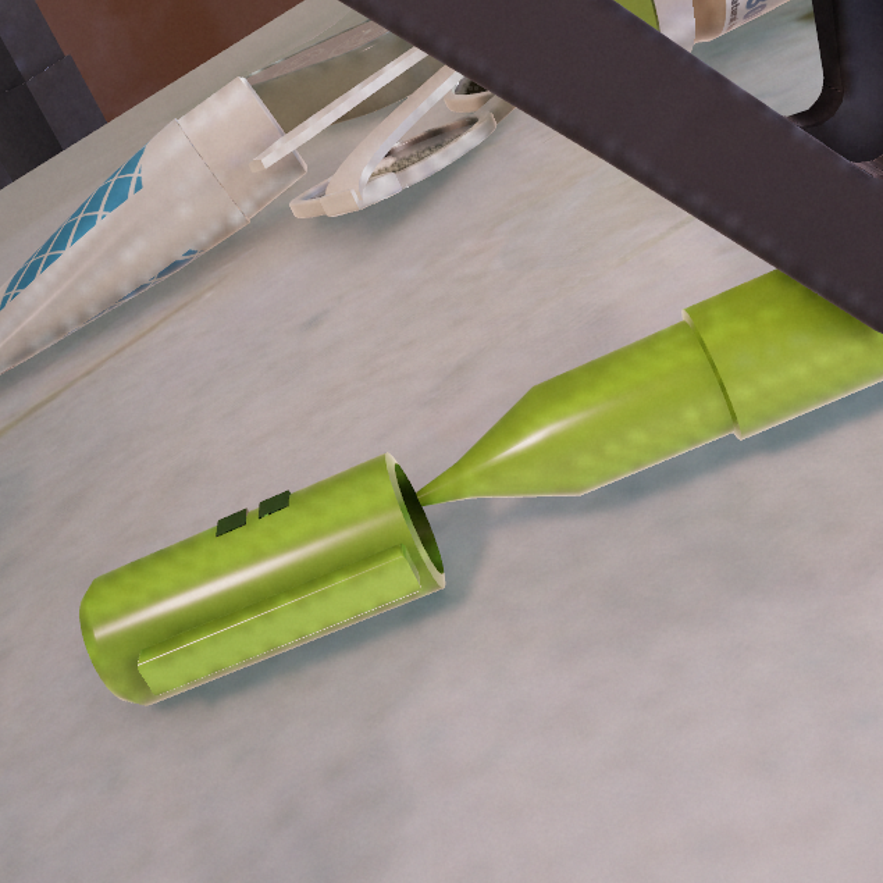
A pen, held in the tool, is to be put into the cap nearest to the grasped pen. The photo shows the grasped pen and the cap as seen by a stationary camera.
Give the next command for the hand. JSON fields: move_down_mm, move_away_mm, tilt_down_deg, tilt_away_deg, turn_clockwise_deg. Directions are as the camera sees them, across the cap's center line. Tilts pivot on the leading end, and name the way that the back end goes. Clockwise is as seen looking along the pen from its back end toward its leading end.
{"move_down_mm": 1.8, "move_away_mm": 1.0, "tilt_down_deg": 0, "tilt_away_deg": 0, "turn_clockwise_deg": 0}
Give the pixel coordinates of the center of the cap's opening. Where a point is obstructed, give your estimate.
(419, 518)
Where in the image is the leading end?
(419, 499)
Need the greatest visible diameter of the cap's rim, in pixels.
120
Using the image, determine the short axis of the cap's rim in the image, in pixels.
16
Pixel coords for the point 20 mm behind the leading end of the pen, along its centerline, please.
(603, 420)
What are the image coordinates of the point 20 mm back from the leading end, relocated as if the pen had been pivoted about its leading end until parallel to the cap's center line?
(604, 422)
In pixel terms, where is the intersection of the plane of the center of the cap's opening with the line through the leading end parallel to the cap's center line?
(410, 502)
